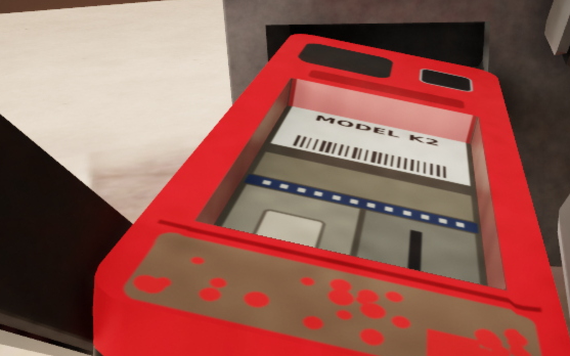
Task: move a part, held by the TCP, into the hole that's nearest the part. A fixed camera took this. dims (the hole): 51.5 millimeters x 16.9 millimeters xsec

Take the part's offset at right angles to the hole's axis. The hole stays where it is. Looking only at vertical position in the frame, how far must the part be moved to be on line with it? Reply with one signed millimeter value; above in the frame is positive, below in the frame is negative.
+3.6 mm
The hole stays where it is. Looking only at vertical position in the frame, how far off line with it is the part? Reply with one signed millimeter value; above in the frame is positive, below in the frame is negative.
-3.6 mm
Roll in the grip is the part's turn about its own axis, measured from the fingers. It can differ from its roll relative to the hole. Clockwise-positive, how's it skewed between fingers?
+13.1°
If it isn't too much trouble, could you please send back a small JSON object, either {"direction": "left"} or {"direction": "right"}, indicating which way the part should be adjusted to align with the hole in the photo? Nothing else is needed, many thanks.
{"direction": "left"}
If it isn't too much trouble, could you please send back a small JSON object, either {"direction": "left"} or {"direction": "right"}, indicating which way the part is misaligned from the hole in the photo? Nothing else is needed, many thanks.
{"direction": "right"}
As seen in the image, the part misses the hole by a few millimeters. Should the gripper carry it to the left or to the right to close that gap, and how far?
To the left, 3.3 mm
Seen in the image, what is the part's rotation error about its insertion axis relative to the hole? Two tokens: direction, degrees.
clockwise 12.5
